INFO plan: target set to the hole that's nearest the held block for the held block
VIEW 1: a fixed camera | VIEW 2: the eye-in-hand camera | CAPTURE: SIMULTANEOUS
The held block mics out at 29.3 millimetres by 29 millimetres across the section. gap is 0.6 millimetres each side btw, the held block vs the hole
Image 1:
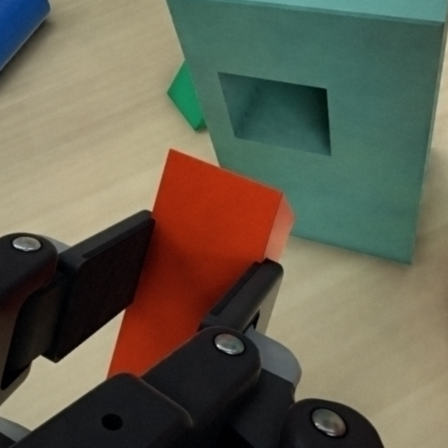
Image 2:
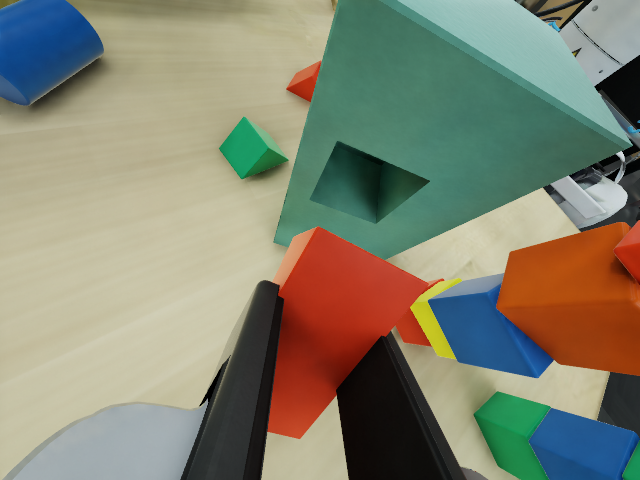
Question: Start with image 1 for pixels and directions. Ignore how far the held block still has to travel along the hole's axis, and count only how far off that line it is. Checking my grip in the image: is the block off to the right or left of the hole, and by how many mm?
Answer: Left, 3.1 mm

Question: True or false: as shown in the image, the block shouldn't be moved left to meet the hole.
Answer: True

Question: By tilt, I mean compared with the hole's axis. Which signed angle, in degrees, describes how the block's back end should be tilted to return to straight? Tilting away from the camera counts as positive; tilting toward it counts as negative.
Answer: -19°

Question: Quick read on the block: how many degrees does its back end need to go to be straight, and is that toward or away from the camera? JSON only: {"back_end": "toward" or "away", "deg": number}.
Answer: {"back_end": "toward", "deg": 19}

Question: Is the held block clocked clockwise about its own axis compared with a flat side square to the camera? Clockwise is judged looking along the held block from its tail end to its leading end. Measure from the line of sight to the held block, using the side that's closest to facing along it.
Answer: no

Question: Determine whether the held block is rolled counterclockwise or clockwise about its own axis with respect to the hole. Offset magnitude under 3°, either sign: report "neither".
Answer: clockwise

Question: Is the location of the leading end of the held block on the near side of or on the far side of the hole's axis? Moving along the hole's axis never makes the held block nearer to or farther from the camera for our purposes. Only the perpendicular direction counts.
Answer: near side

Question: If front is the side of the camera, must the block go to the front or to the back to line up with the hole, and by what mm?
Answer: To the back, 2.5 mm.

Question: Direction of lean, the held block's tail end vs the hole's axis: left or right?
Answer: left

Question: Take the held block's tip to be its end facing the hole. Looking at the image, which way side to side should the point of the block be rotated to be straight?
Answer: Left

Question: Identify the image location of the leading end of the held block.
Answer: [236, 184]

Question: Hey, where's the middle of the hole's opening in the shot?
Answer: [276, 115]

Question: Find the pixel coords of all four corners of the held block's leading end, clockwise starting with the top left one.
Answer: [169, 147], [282, 191], [296, 217], [200, 178]

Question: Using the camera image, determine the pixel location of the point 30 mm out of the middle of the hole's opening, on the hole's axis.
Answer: [241, 206]

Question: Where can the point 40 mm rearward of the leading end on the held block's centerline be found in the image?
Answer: [167, 343]

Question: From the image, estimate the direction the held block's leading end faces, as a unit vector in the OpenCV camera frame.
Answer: [0.40, -0.86, 0.31]

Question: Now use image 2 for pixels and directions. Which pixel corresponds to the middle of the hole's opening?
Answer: [361, 191]

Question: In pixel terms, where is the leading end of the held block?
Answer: [349, 255]

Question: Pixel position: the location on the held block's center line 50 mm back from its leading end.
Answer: [269, 446]

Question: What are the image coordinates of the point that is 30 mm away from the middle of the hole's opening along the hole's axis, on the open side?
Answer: [349, 273]

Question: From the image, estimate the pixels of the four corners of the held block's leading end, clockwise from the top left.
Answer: [293, 235], [318, 225], [430, 283], [366, 271]

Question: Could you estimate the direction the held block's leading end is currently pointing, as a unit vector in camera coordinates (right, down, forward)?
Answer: [0.40, -0.90, 0.17]

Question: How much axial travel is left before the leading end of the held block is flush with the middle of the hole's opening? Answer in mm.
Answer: 26.0 mm

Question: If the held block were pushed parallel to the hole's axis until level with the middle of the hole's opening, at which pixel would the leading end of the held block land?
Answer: [360, 183]

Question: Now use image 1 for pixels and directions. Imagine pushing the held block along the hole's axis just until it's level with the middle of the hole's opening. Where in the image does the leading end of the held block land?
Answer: [267, 106]
